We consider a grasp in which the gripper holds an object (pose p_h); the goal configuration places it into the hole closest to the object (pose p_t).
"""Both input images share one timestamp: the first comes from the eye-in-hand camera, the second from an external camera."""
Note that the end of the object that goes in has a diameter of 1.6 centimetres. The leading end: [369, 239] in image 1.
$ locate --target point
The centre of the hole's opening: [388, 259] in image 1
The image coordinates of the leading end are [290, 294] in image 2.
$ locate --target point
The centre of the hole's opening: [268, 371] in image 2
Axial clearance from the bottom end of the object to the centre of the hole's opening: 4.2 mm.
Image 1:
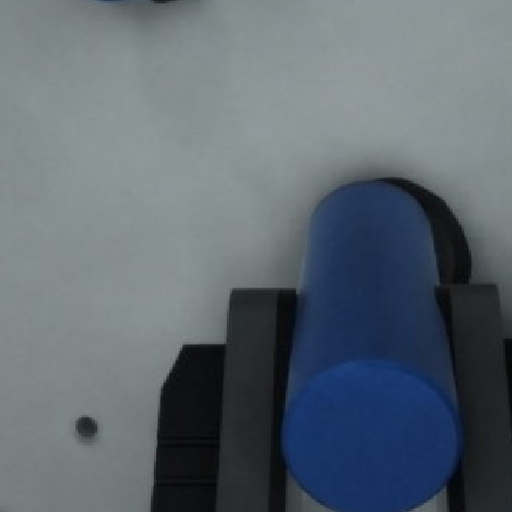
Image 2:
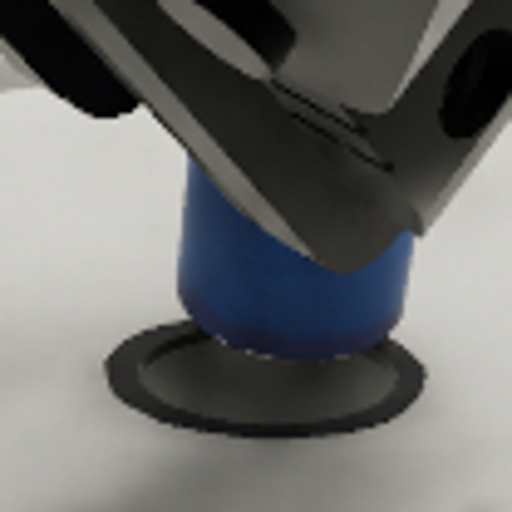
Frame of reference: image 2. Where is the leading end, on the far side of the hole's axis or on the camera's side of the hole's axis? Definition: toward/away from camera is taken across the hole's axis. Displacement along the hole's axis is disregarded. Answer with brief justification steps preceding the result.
Image 2: leading end at [290, 294], hole at [268, 371]
Image 1: leading end at [369, 239], hole at [388, 259]
Let g be the gap along the axis, d the offset away from image 2's camera, and s the offset to the right in image 2
s ≈ 1.3 mm
In image 2 it looks 5.3 mm out along the axis: 0.92 g + 0.38 d = 5.3
In image 1 it looks -3.5 mm across the axis (right is positive): -1.0 d + 0.09 s = -3.5
Solving: g = 4.3 mm, d = 3.6 mm
So: Far side
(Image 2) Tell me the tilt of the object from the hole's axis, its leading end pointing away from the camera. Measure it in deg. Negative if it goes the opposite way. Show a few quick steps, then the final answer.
If it were straight, the object would be seen about 70° from end-on
It's seen about 55° from end-on
Its back end leans 70 - 55 = 15° towards the camera, so its leading end points away from the camera
So: 15
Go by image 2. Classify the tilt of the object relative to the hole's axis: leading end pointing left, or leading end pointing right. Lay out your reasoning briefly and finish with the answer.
Leading end at [290, 294]
10 mm back along its center line: [305, 172]
If it were straight, that would be at [295, 156]
The difference has a component of 10.5 px right
At about 14.79 px/mm, that's 10.5 / 14.79 = 0.7 mm
Its back end leans asin(0.7 / 10) = 4° that way, so its leading end points left
So: Left
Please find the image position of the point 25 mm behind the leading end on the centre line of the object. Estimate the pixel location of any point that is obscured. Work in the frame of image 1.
[369, 322]
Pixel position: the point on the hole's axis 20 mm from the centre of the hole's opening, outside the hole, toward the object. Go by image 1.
[350, 299]
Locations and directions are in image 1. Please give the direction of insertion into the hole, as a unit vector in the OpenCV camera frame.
[0.24, -0.24, 0.94]
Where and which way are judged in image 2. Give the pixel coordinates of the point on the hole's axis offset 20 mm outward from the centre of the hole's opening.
[279, 86]
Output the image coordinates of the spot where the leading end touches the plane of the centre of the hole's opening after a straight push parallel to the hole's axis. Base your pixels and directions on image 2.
[288, 351]
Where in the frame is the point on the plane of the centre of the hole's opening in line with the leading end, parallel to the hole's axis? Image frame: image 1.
[376, 232]
